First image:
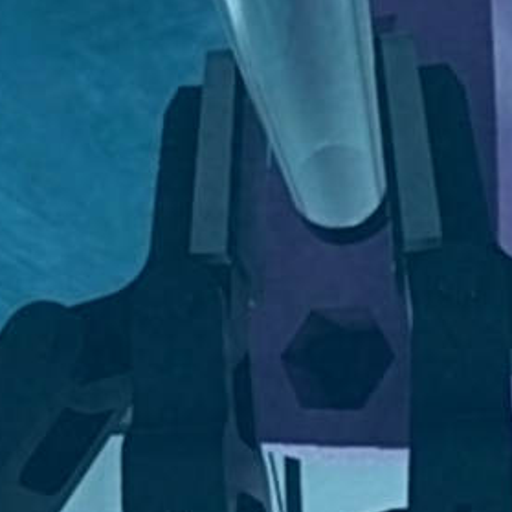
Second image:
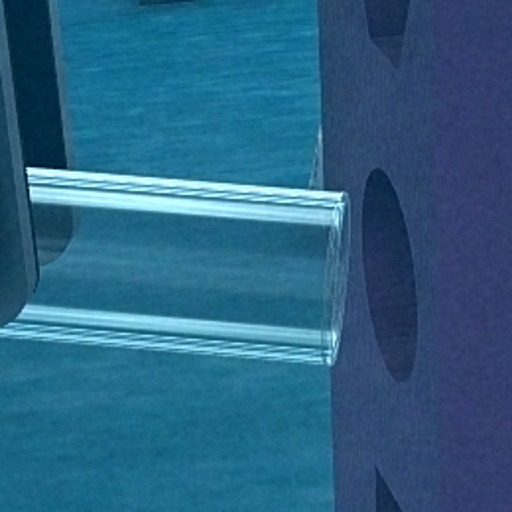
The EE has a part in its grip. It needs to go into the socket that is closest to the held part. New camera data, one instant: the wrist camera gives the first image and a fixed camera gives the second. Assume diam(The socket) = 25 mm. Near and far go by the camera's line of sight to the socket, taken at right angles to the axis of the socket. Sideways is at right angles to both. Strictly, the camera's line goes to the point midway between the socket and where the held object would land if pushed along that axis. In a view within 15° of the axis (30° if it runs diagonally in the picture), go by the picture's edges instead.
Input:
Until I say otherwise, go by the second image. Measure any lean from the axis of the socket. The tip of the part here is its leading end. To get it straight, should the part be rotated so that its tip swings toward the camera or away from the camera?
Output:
Away from the camera
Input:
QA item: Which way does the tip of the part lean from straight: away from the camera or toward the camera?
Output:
The tip leans 16° toward the camera.
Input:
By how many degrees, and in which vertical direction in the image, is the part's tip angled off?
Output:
12° down
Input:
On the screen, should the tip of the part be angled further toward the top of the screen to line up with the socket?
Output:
Yes
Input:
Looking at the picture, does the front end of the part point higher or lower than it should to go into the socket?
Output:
lower
